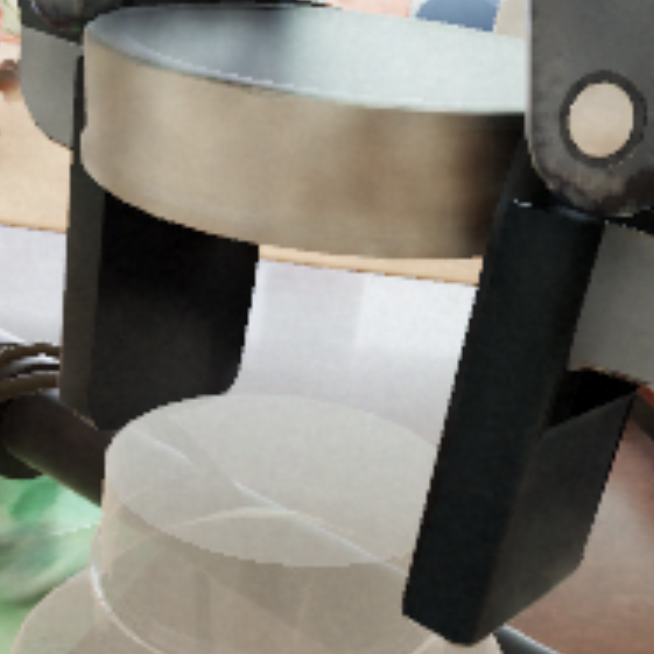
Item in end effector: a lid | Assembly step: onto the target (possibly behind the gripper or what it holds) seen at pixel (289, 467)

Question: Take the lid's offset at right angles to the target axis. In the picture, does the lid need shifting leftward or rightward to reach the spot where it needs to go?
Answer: It needs shifting leftward.

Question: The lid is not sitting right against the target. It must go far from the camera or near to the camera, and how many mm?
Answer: Far from the camera, by 1.2 mm.

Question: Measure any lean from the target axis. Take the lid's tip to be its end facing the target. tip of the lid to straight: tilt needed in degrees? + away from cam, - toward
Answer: -3°

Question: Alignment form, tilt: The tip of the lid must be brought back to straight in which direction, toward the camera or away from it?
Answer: The tip must be brought back 3° toward the camera.

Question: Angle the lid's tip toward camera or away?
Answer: toward

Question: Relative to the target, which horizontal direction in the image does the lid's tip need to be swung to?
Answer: Left

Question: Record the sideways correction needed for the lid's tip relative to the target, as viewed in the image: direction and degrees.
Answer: Left, 3°

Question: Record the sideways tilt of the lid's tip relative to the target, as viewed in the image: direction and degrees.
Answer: Right, 3°
